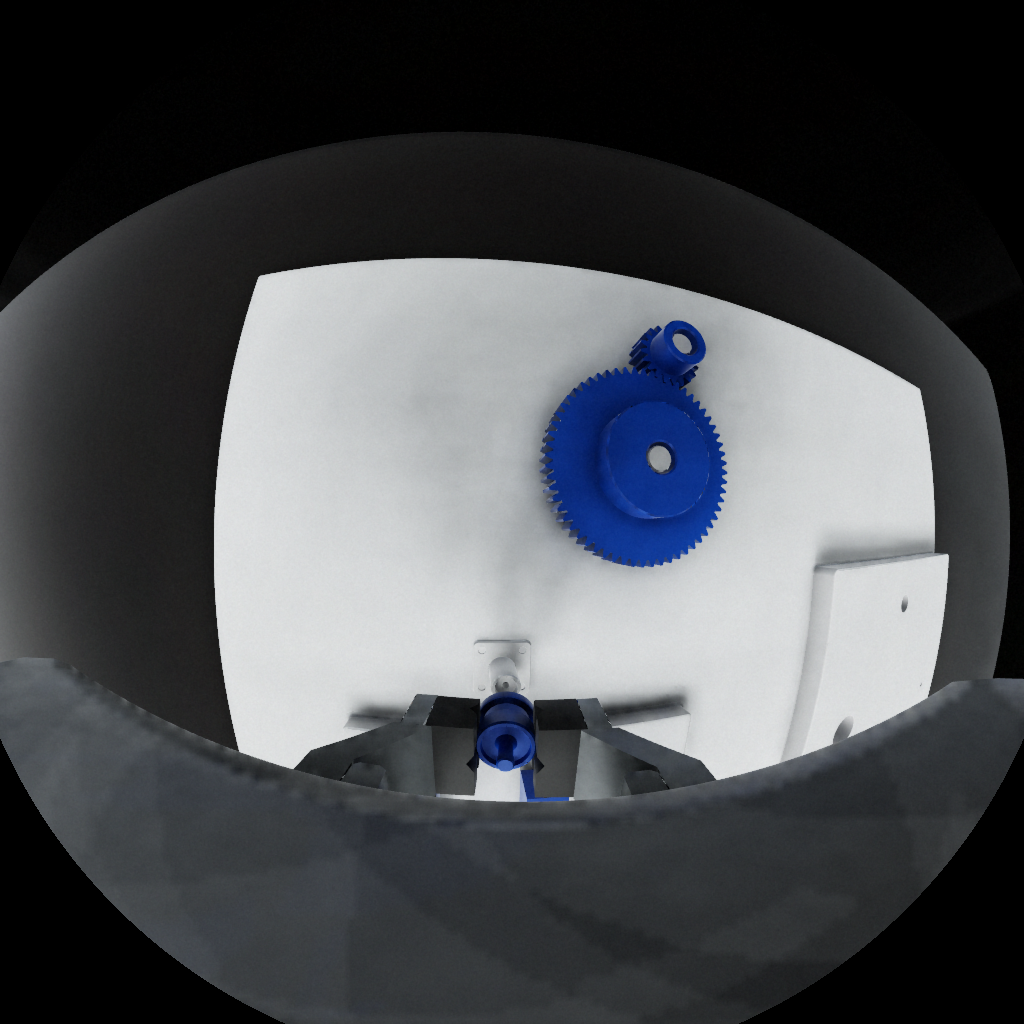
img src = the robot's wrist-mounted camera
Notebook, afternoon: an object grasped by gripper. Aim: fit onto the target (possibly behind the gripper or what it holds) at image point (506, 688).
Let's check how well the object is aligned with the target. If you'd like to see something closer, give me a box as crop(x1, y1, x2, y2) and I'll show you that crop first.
crop(440, 630, 590, 780)
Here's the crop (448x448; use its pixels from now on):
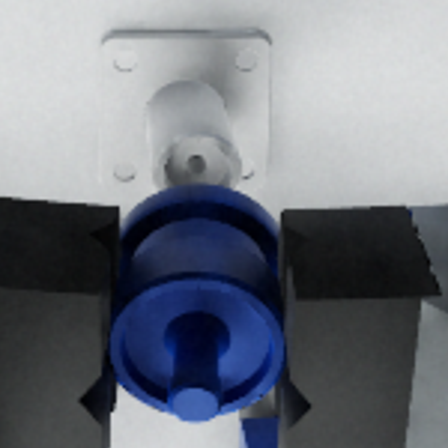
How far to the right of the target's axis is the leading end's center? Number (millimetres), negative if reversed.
-1
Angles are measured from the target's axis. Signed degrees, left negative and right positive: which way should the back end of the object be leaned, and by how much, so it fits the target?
+5.8°
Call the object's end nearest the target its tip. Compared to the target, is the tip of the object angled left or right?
Right.
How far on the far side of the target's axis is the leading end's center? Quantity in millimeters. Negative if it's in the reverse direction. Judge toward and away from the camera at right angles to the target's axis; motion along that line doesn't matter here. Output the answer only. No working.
3
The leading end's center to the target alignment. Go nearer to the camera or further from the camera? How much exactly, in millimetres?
3 mm nearer
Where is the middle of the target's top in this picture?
(198, 173)
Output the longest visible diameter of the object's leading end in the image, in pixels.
174
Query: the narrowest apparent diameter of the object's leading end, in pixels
145
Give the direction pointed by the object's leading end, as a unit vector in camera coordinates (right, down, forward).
[0.00, 0.03, 1.00]
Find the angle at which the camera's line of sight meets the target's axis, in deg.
24.1
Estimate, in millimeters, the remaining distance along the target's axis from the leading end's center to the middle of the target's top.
10 mm
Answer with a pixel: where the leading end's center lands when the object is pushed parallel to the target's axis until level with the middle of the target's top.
(190, 209)
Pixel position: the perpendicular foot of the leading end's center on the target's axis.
(208, 218)
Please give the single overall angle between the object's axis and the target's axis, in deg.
5.8
